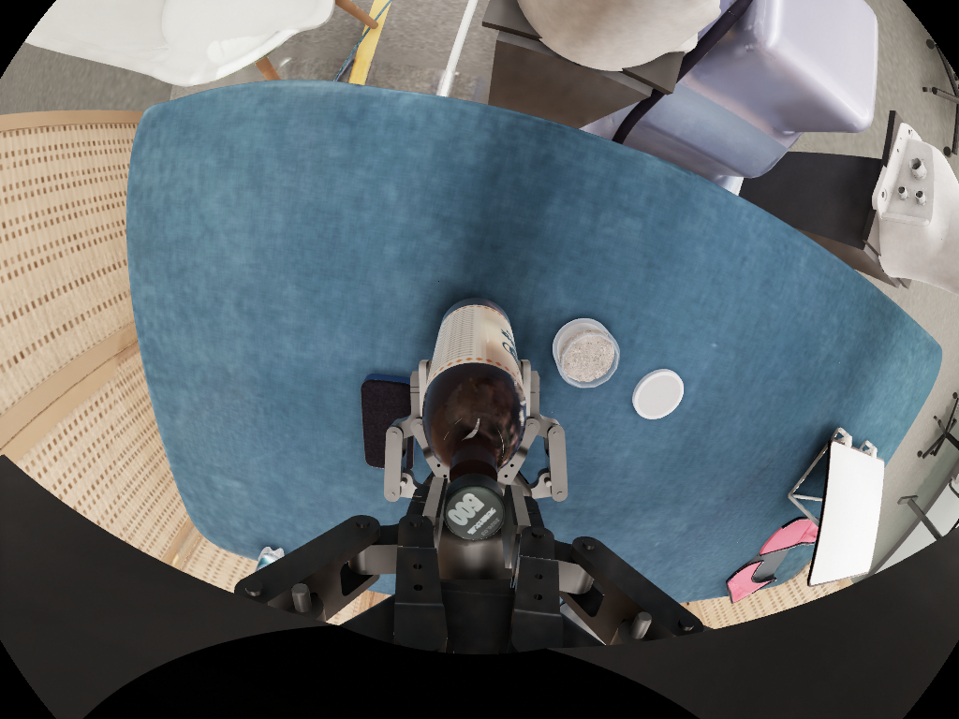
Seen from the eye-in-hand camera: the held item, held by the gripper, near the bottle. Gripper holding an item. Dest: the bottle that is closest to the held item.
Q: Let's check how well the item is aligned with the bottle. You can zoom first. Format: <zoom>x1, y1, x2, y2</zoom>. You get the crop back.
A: <zoom>400, 450, 510, 560</zoom>
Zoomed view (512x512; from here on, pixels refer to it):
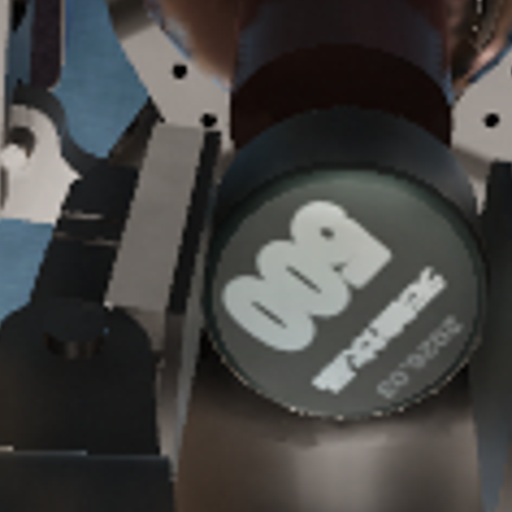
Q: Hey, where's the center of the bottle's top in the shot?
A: (340, 128)
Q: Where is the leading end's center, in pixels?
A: (345, 230)
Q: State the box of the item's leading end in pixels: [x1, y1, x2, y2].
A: [210, 106, 480, 347]
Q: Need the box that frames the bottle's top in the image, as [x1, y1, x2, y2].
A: [228, 43, 453, 205]
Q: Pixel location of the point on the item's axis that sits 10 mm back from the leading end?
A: (345, 273)
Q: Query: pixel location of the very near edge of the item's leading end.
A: (347, 105)
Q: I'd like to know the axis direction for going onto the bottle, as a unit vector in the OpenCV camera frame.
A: [0.00, -0.45, 0.90]
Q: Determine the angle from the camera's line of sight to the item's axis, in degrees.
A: 25
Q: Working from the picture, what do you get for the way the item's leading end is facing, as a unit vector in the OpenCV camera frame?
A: [-0.01, -0.08, 1.00]
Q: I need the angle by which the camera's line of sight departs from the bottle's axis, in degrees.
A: 44
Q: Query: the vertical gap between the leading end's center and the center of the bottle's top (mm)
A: 10.7
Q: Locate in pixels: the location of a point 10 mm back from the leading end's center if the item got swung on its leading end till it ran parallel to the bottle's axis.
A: (344, 303)
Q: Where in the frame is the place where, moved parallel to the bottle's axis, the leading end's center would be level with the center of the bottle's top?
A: (346, 158)
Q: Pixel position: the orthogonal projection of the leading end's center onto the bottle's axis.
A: (339, 200)
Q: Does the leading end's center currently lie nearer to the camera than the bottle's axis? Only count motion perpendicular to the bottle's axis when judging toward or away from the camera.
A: No
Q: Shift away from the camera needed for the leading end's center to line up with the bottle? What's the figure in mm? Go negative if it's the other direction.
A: -4.5
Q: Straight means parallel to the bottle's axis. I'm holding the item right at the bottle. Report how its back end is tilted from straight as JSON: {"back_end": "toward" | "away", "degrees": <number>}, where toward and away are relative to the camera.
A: {"back_end": "toward", "degrees": 22}
